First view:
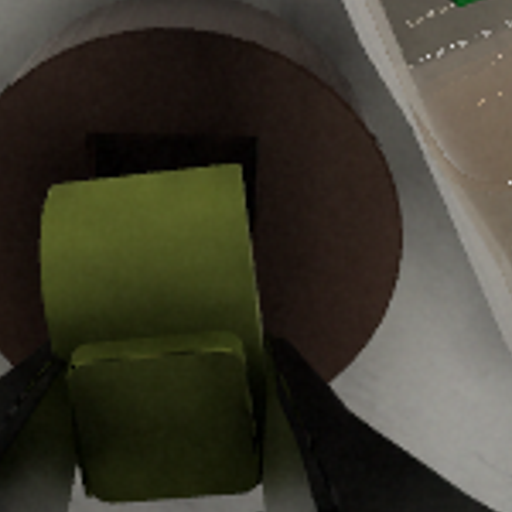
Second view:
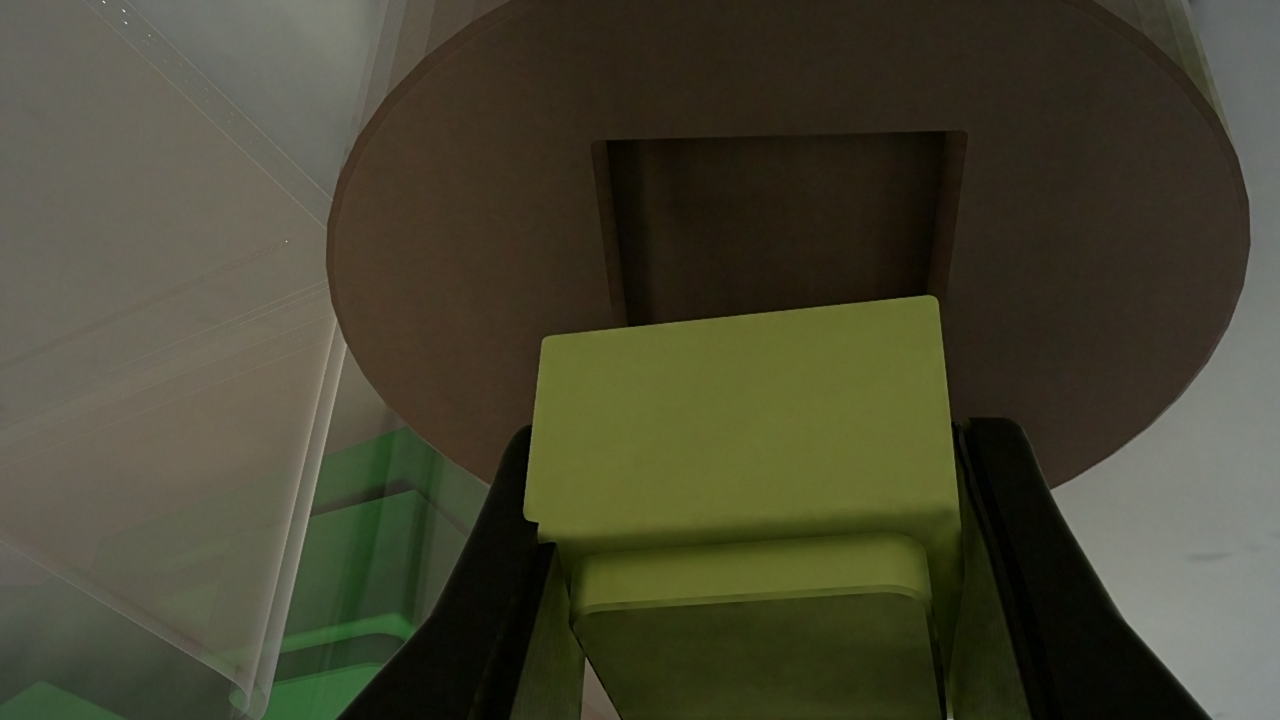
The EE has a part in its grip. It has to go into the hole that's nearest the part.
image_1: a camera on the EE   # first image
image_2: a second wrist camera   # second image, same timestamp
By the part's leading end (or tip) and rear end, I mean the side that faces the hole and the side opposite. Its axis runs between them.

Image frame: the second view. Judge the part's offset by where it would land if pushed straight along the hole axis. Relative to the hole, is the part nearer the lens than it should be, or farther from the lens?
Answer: Farther
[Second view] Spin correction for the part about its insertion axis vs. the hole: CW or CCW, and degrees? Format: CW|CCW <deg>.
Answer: CW 9
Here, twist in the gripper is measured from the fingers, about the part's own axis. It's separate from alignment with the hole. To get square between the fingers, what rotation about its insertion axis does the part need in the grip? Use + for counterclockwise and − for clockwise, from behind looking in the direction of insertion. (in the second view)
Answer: -8°
